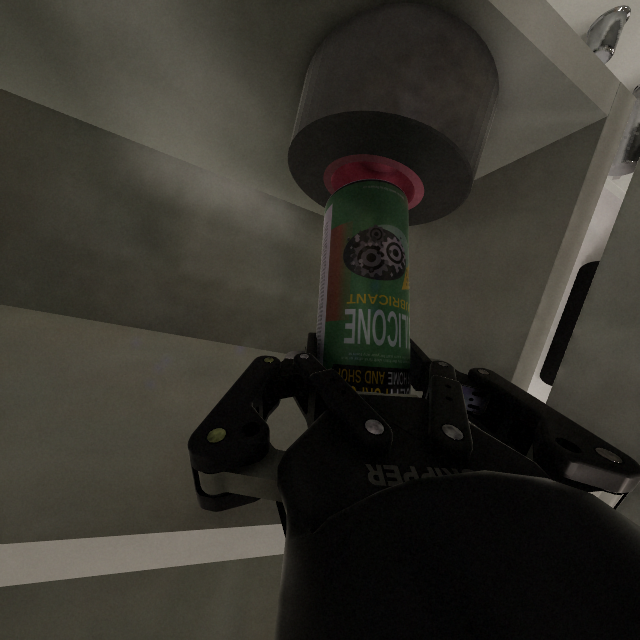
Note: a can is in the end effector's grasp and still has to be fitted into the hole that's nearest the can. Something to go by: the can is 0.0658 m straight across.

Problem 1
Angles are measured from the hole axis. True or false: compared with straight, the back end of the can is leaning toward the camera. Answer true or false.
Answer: true
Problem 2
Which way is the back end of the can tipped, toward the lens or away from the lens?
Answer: Toward the lens
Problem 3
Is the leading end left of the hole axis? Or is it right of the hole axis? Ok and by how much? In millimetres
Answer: Left, 1 mm
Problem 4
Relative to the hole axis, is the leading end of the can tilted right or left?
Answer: Left
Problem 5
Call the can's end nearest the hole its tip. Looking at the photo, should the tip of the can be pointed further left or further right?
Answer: It should be pointed further right.
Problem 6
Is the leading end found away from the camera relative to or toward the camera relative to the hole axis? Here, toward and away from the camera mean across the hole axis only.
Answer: Toward
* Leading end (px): [364, 210]
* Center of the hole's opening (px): [371, 190]
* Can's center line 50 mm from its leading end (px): [363, 267]
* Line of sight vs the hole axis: 62°
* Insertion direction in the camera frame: [0.26, -0.96, -0.09]
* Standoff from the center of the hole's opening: 18 mm
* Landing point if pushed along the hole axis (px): [370, 187]
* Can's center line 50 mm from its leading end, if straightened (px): [348, 270]
